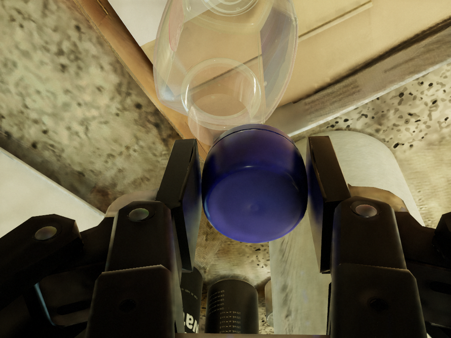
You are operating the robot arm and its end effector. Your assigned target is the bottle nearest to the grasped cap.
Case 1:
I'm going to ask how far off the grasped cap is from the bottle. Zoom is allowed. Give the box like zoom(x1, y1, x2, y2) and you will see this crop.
zoom(100, 10, 350, 260)
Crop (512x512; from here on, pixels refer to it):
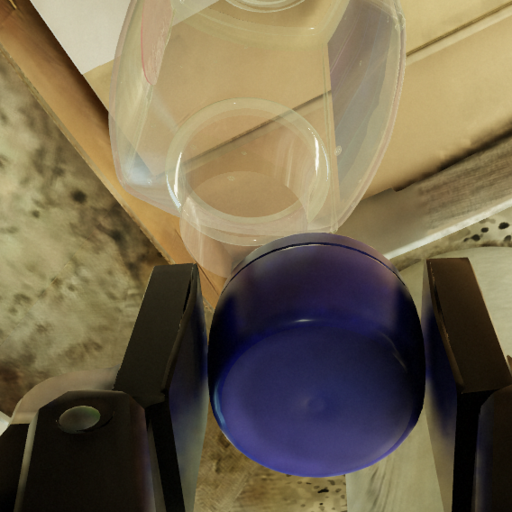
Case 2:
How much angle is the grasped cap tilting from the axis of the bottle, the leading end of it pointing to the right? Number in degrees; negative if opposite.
1
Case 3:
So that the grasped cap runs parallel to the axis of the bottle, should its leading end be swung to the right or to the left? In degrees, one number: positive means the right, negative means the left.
-1
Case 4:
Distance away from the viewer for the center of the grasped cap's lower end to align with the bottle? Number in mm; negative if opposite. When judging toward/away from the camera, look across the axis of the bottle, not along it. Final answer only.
1.0
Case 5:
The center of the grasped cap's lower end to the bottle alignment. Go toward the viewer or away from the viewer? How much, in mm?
away, 1.0 mm
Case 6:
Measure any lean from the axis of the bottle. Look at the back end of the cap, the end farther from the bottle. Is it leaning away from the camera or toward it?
Toward it
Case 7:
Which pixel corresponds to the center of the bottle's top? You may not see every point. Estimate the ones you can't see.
(243, 228)
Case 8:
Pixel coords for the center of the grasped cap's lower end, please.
(314, 315)
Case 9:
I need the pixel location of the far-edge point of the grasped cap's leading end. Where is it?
(310, 391)
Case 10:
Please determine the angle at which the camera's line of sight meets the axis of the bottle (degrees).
33 degrees
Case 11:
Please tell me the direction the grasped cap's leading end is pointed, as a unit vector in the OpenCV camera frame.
[0.04, -0.56, 0.83]
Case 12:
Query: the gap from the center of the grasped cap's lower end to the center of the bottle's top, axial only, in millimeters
25.5 mm
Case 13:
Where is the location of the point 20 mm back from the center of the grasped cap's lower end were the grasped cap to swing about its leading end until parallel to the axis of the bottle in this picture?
(317, 406)
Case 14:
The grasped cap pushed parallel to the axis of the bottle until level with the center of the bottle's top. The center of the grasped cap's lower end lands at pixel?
(311, 225)
